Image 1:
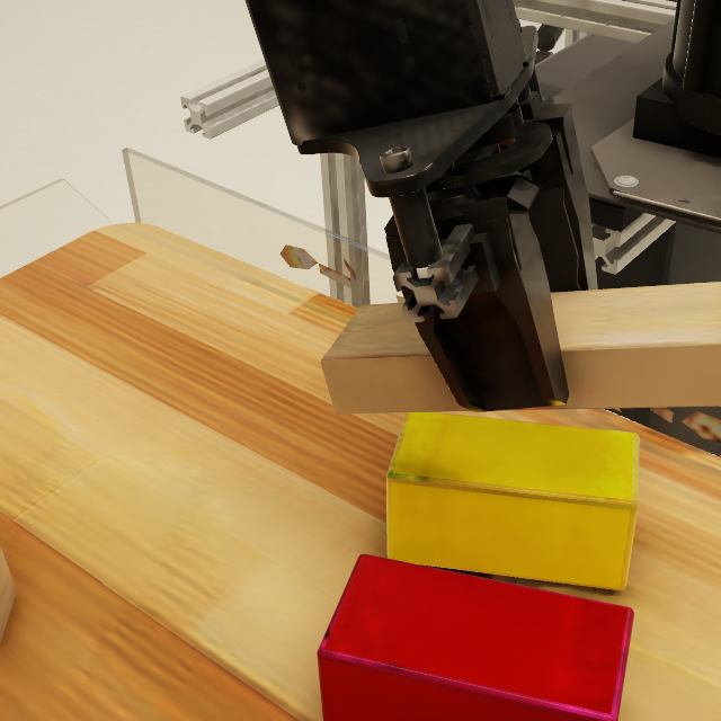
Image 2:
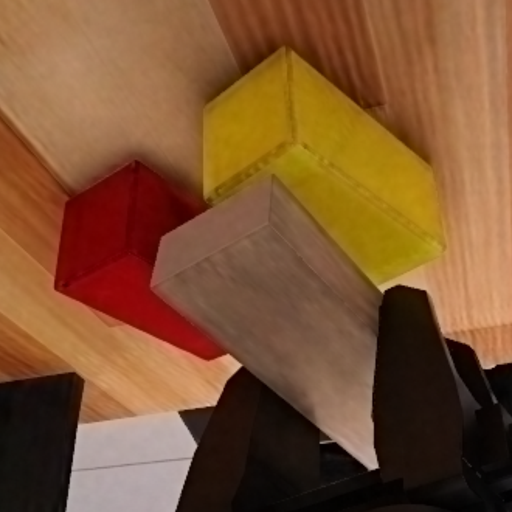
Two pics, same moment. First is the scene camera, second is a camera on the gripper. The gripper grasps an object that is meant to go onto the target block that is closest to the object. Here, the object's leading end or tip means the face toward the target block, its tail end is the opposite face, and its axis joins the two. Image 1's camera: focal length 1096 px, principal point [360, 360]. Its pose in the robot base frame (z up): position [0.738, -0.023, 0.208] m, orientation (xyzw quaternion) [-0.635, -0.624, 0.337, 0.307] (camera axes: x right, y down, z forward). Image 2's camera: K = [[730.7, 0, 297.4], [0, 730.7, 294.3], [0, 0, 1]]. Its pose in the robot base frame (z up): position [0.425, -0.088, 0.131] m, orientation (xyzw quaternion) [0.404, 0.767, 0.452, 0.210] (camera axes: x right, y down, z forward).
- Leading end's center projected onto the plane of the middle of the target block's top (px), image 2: [334, 240]
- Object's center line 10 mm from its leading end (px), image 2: [343, 365]
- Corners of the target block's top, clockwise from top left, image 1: [405, 405], [640, 429], [639, 506], [384, 477]
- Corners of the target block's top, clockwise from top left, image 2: [199, 202], [293, 141], [450, 255], [363, 296]
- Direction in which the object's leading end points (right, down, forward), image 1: [0.23, 0.87, 0.44]
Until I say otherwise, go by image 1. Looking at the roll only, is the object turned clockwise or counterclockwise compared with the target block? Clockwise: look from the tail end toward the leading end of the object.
Clockwise
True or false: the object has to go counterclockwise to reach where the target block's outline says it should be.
True.
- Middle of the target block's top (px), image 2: [333, 231]
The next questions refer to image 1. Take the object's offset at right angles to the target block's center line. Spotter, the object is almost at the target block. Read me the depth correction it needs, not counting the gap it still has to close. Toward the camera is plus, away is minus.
-2.6 mm
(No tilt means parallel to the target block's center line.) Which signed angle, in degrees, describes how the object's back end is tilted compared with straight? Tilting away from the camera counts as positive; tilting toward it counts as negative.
+7.1°
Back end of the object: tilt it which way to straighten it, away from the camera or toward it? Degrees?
Toward the camera, 7.1°
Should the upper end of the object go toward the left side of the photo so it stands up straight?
No
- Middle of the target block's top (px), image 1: [515, 452]
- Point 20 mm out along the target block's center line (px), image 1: [518, 388]
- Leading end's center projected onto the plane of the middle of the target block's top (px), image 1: [527, 460]
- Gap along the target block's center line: 24.9 mm
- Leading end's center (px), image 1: [532, 378]
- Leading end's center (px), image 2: [342, 331]
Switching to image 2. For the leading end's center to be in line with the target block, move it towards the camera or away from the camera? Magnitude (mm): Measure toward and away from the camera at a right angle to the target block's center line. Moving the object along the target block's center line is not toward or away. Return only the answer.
4.0 mm towards
